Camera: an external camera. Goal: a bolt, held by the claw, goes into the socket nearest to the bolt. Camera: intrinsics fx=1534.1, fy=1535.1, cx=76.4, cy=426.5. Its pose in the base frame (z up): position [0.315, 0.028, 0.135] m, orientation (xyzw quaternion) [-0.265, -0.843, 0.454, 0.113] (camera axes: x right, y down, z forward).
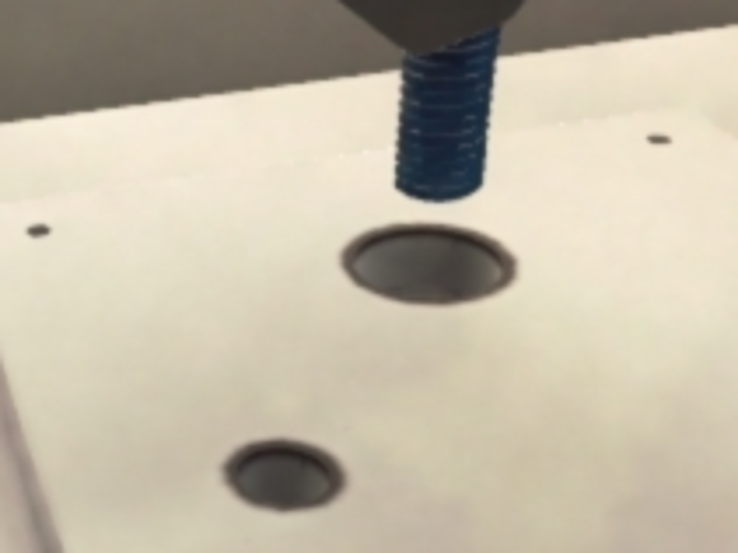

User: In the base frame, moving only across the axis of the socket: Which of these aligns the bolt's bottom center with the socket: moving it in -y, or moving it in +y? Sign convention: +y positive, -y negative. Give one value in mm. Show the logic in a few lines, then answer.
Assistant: Move right ≈ -13.0 mm, along [-0.72, 0.69, 0.00]
Move away from the camera ≈ -5.3 mm, along [-0.69, -0.72, 0.00]
y: -13.0 × 0.69 + -5.3 × -0.72 = -5.2 mm
Answer: -5.2

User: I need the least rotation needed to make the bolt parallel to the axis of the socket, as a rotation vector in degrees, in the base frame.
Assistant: [1, 0, 0]

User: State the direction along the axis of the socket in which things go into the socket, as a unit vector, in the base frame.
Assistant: [0.00, 0.00, -1.00]

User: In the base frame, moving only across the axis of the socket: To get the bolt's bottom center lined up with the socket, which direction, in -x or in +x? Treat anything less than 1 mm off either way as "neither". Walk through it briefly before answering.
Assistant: Move right ≈ -13.0 mm, along [-0.72, 0.69, 0.00]
Move away from the camera ≈ -5.3 mm, along [-0.69, -0.72, 0.00]
x: -13.0 × -0.72 + -5.3 × -0.69 = 13.0 mm
Answer: +x

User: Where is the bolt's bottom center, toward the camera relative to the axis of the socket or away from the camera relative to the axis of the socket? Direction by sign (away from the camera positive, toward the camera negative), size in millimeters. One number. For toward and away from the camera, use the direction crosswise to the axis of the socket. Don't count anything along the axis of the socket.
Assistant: +5.3

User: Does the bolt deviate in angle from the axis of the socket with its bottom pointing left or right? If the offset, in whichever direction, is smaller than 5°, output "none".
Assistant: none

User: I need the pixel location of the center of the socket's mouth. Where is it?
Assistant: (283, 474)

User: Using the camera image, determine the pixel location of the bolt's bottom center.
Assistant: (437, 185)

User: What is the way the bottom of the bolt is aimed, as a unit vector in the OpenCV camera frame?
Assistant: [0.04, 0.82, 0.58]

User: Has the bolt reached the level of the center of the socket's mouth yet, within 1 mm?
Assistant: No

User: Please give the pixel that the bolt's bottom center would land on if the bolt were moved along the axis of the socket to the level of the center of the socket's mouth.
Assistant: (414, 452)

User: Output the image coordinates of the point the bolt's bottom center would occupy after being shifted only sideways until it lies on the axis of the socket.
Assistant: (291, 206)
